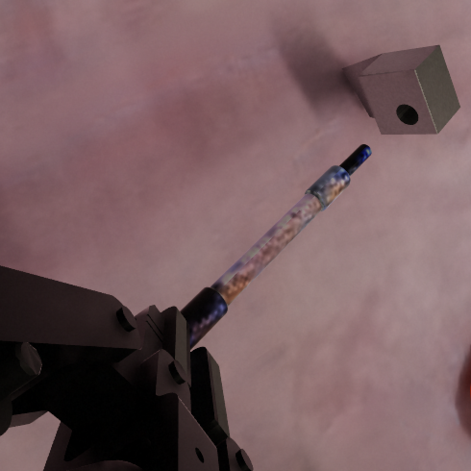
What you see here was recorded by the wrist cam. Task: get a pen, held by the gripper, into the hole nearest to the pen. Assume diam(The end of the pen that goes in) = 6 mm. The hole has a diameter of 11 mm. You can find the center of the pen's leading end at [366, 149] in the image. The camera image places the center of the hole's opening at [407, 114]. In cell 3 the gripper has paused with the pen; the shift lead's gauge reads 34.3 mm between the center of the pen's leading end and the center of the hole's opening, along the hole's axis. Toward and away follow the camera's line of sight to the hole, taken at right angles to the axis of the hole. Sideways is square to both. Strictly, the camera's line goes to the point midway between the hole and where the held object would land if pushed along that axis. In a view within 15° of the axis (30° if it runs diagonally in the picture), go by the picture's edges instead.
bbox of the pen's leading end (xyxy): [360, 142, 372, 155]
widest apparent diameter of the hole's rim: 25 px
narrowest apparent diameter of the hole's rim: 18 px
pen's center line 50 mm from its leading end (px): [293, 222]
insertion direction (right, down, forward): [0.63, -0.53, 0.56]
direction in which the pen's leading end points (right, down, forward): [0.64, -0.51, 0.57]
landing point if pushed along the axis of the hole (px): [406, 107]
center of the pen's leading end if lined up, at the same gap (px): [367, 156]
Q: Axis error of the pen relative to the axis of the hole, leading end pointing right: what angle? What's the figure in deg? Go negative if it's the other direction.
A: 1
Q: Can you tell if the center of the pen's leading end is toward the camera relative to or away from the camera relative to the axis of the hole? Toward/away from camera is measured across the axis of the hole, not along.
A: toward
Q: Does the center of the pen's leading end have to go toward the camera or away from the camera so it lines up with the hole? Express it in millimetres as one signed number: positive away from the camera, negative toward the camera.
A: 3.2
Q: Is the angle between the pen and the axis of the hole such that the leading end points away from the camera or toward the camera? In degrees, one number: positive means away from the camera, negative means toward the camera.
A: 1
